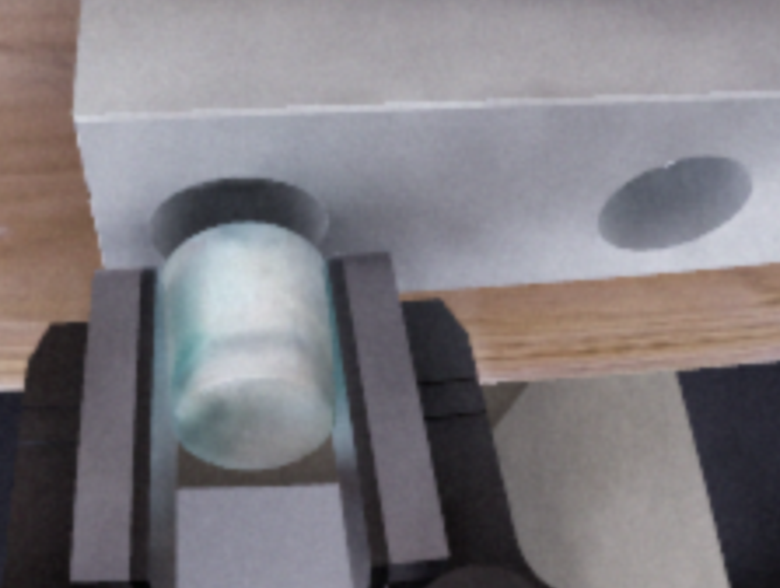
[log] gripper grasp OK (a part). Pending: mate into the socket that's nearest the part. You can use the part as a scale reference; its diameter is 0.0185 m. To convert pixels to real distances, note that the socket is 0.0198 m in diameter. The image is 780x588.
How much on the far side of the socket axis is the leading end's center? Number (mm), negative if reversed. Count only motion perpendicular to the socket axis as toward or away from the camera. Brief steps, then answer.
Leading end at (244,283), socket at (238,230)
Gap along the axis ≈ 4.2 mm
Pushed straight in, it lands at (242,251)
Its miss has a component of 21.2 px farther from the camera
Scale that way ≈ 4.79 px/mm
Offset = 21.2 / 4.79 = 4.4 mm
Answer: +4.4

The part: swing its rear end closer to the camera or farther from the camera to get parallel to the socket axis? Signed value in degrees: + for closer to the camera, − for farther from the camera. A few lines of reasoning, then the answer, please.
If it were straight, the part would be seen about 60° from end-on
It's seen about 46° from end-on
Its rear end leans 60 - 46 = 14° closer to the camera, so its leading end points farther from the camera
Answer: -14

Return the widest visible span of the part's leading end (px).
166 px

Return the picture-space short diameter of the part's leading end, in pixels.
115 px

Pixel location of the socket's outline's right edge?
(327,224)

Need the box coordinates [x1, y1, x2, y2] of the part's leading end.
[161, 222, 326, 337]

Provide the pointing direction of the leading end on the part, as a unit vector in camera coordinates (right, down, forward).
[-0.08, -0.61, 0.79]

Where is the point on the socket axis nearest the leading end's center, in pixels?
(240,263)

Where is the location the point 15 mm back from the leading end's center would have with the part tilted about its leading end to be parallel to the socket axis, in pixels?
(252,406)
